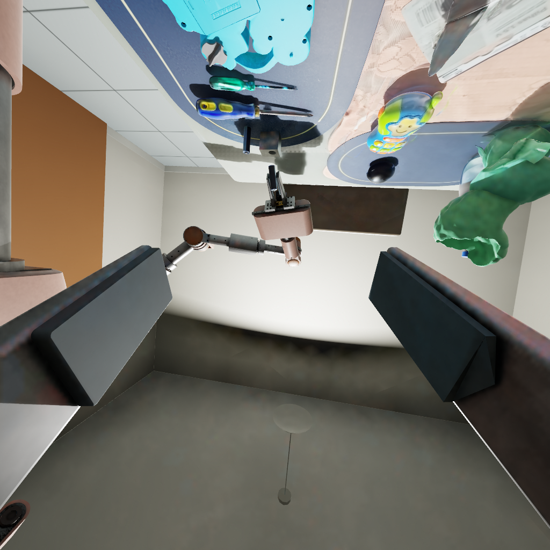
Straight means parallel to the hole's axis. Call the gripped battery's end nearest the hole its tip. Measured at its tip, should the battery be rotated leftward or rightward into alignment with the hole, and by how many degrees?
Rightward, 12°

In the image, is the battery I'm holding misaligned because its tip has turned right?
No

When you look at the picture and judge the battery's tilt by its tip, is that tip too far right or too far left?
The tip is too far left.
